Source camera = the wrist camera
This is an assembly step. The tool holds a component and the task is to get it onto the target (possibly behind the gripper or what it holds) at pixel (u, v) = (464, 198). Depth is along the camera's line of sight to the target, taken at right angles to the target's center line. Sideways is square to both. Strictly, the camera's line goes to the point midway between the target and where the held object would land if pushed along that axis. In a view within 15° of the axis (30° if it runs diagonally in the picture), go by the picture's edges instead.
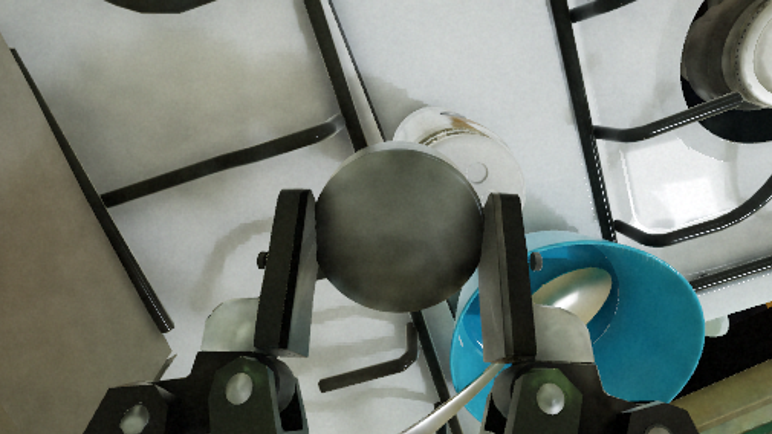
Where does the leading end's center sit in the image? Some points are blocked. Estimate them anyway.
[397, 219]
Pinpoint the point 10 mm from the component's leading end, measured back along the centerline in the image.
[398, 232]
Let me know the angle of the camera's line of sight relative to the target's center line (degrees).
20 degrees
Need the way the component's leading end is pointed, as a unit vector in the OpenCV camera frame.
[0.01, -0.33, 0.94]
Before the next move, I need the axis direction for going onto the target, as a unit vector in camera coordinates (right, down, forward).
[-0.01, -0.33, 0.94]
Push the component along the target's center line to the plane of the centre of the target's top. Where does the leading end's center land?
[396, 206]
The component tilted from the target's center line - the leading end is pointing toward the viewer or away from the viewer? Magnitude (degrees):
0 degrees
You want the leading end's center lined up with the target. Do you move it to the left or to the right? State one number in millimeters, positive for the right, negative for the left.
20.8
